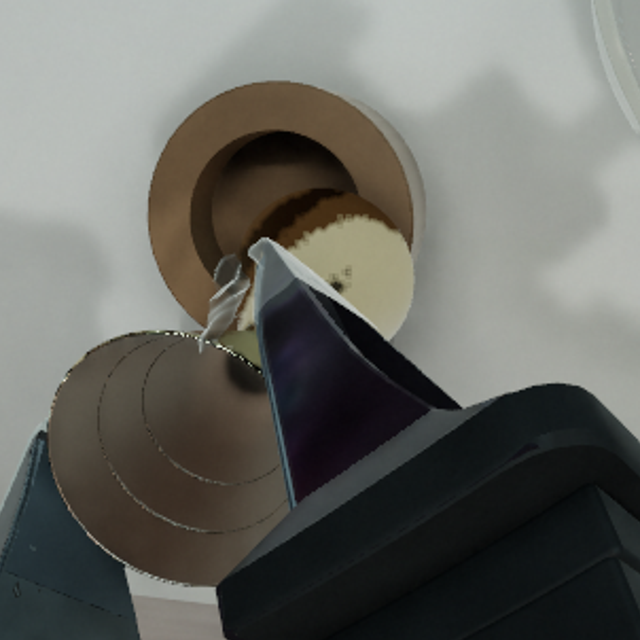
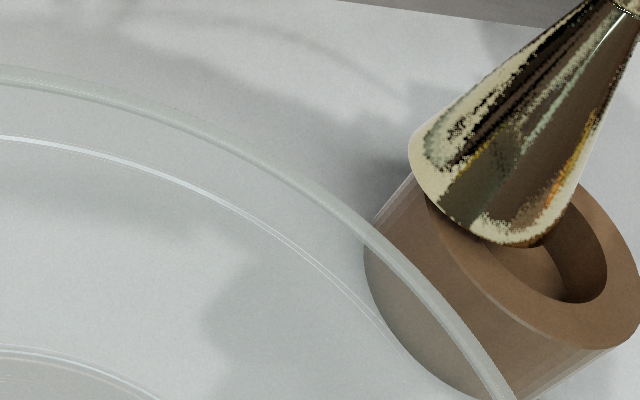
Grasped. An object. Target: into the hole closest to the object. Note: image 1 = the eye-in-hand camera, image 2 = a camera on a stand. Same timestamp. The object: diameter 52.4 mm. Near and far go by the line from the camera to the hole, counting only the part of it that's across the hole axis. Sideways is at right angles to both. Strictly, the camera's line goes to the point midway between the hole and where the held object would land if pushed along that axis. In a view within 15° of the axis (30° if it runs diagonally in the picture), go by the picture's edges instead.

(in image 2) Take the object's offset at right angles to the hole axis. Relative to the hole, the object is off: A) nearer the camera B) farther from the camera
A
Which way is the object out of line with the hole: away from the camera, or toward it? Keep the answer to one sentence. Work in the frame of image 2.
It is out of line toward the camera.
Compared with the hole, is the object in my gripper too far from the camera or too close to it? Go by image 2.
It's too close to the camera.
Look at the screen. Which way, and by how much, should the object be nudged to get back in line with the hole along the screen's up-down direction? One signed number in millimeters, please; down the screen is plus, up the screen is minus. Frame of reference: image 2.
+21.4 mm
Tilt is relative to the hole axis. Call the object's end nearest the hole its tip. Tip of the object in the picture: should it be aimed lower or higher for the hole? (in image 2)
higher
